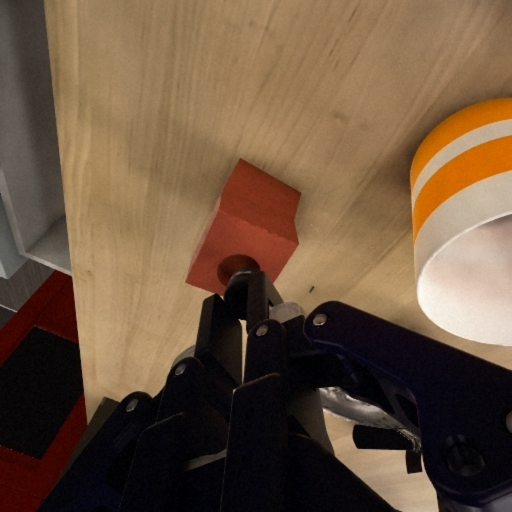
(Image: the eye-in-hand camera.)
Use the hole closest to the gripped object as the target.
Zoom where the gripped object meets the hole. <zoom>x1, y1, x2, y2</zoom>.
<zoom>190, 220, 290, 320</zoom>
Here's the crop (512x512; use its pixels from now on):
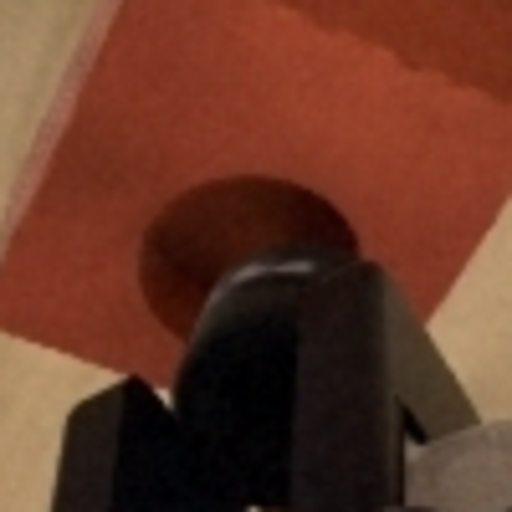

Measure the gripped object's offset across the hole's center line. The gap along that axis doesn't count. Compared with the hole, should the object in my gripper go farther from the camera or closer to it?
It should go farther from the camera.

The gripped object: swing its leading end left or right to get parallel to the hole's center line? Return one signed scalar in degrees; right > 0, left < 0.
-6

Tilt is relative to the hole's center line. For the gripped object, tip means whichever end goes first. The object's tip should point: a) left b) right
a

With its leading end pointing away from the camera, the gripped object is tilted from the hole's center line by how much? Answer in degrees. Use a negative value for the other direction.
+14

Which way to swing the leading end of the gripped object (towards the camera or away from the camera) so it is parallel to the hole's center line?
towards
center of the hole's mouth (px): (250, 271)
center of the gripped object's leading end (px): (304, 341)
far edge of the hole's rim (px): (247, 360)
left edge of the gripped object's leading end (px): (198, 331)
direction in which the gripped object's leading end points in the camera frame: [0.09, -0.32, 0.94]
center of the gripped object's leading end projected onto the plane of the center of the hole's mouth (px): (306, 256)
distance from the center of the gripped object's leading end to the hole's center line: 6 mm
